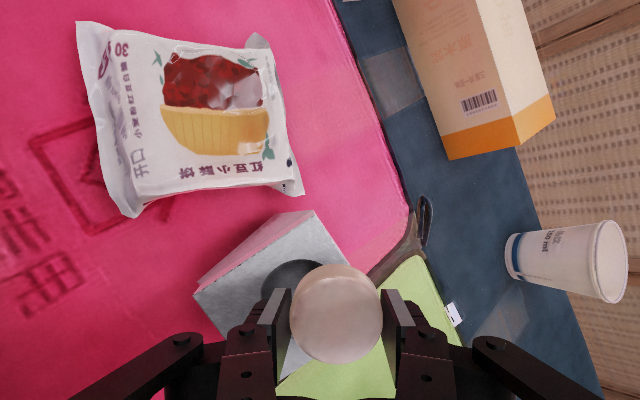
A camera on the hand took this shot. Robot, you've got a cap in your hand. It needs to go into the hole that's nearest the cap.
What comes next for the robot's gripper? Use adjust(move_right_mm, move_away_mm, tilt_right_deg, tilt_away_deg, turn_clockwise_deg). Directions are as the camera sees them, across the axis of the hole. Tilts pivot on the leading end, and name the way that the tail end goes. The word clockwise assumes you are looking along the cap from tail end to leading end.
adjust(-16.2, 0.1, 7, 1, 0)
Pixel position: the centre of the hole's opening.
(301, 299)
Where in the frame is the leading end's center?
(336, 305)
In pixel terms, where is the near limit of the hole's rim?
(294, 259)
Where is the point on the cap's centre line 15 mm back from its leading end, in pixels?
(335, 320)
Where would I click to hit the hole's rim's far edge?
(307, 338)
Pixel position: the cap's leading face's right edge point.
(379, 300)
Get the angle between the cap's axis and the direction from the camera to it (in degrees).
24°
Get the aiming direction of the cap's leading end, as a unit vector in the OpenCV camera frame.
[0.06, -0.11, 0.99]
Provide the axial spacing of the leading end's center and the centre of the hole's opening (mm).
14.3 mm
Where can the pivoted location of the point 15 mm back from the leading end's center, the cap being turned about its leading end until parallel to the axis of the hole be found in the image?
(340, 320)
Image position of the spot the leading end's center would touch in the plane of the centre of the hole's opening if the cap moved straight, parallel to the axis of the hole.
(332, 294)
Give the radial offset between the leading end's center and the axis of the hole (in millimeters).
16.2 mm
